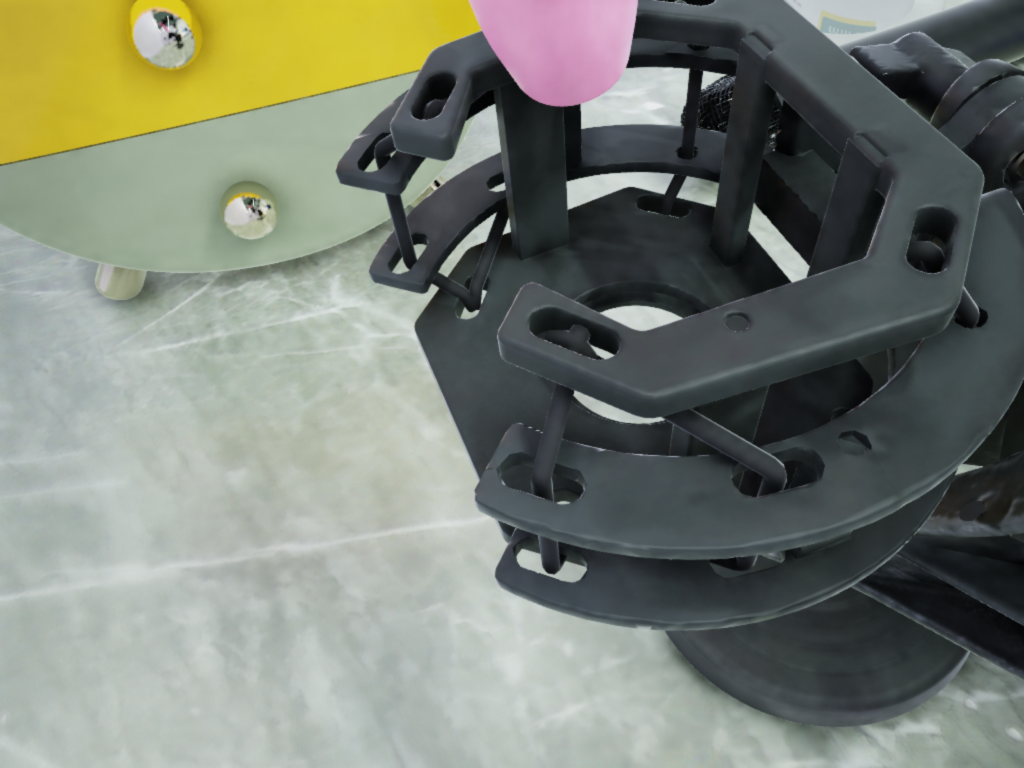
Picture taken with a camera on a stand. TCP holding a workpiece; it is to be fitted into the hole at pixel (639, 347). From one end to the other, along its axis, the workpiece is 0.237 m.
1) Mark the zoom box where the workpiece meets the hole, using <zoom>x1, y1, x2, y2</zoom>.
<zoom>270, 0, 850, 580</zoom>
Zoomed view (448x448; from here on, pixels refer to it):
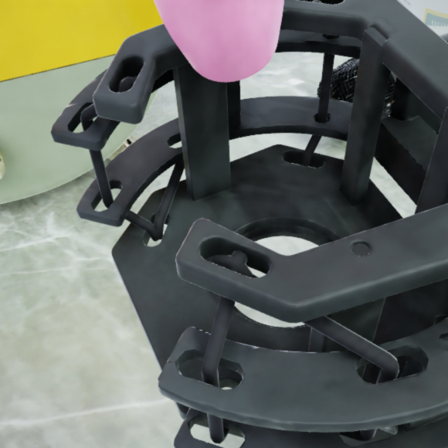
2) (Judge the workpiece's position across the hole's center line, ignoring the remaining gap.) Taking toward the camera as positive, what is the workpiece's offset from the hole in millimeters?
-13.0 mm
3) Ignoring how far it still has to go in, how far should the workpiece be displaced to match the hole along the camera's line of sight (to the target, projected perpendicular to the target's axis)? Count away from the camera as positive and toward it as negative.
-13.0 mm
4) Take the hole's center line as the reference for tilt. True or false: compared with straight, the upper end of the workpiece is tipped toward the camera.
True
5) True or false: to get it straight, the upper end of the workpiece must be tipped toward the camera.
False
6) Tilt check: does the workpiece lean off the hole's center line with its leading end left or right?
right
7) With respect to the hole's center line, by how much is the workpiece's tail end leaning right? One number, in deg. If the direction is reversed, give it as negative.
-6.6
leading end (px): [233, 50]
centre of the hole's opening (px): [285, 268]
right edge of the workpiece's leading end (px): [279, 43]
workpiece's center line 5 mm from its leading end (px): [228, 28]
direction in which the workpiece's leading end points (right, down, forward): [0.23, 0.41, 0.88]
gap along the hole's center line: 48.2 mm
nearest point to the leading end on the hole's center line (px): [290, 91]
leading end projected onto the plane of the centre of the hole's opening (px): [242, 227]
